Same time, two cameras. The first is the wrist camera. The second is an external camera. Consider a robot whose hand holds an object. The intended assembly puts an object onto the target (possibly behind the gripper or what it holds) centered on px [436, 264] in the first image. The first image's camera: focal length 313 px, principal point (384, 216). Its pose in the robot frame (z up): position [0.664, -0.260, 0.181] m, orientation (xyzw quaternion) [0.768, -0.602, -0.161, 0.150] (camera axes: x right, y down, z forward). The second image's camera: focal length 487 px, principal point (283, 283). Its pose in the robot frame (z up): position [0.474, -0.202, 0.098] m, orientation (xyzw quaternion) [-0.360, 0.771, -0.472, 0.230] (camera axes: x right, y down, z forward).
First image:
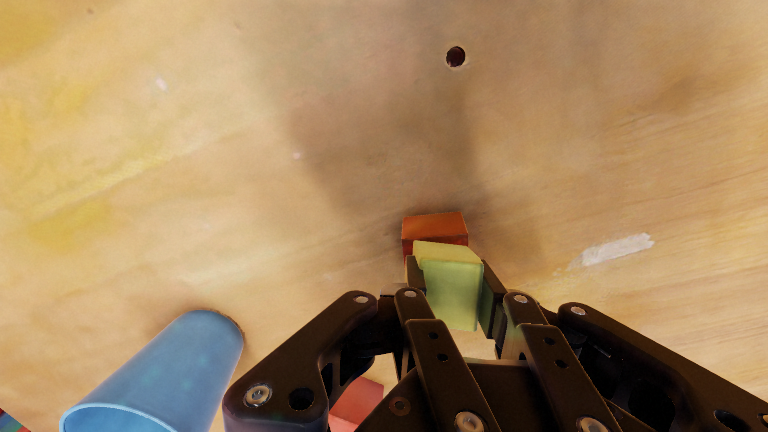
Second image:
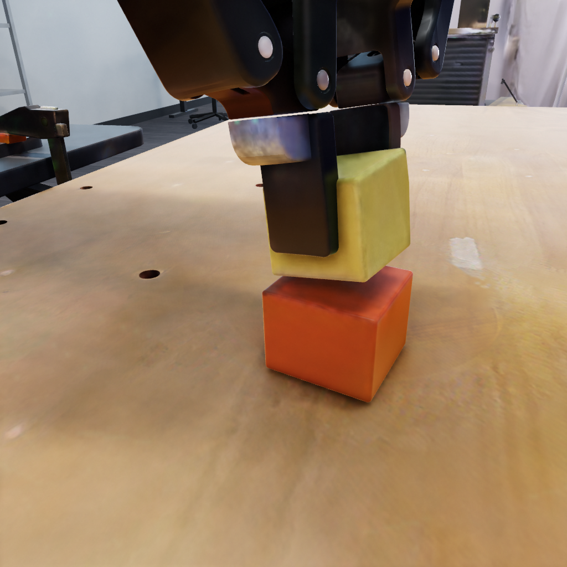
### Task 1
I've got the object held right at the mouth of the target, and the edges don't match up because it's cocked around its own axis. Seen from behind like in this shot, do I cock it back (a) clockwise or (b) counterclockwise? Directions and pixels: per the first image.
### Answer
b
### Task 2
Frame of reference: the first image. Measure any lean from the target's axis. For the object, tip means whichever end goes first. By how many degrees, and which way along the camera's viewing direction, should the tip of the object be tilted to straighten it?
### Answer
13° toward the camera
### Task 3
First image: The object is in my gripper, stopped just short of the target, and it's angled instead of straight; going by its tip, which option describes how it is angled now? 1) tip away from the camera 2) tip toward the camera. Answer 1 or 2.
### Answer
1
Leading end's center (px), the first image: (438, 271)
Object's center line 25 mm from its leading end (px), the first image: (441, 291)
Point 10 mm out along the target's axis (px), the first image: (437, 274)
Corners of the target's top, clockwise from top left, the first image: (399, 239), (468, 232), (470, 288), (407, 292)
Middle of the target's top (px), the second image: (340, 280)
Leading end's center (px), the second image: (342, 261)
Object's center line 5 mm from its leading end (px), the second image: (339, 245)
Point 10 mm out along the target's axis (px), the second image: (341, 250)
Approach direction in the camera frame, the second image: [0.01, 0.89, 0.45]
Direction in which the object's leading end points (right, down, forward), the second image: [0.21, 0.91, 0.35]
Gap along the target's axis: 6 mm
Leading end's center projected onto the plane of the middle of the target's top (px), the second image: (341, 279)
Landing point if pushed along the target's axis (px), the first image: (437, 264)
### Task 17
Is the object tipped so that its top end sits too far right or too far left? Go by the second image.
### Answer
left
